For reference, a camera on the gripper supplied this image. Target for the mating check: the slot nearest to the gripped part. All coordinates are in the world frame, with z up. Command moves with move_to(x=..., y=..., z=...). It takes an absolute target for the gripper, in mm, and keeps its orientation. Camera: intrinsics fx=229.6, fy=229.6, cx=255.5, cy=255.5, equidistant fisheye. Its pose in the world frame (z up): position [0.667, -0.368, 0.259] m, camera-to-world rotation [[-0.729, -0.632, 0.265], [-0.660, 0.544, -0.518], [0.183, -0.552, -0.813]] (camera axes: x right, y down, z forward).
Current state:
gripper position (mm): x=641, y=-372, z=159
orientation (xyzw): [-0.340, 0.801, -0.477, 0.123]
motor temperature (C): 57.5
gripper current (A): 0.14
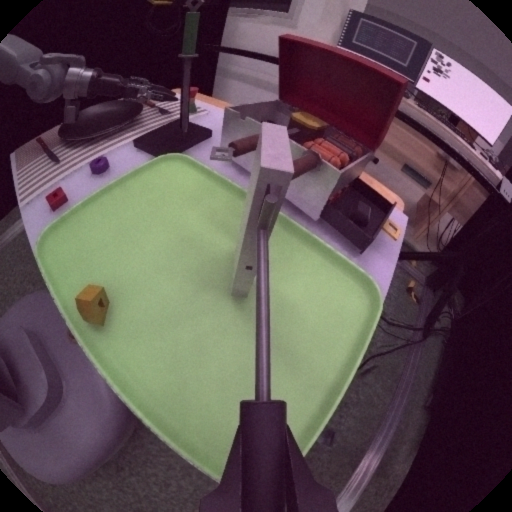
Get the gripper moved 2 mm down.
move_to(x=641, y=-372, z=157)
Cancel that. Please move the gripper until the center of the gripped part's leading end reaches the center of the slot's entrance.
move_to(x=644, y=-377, z=159)
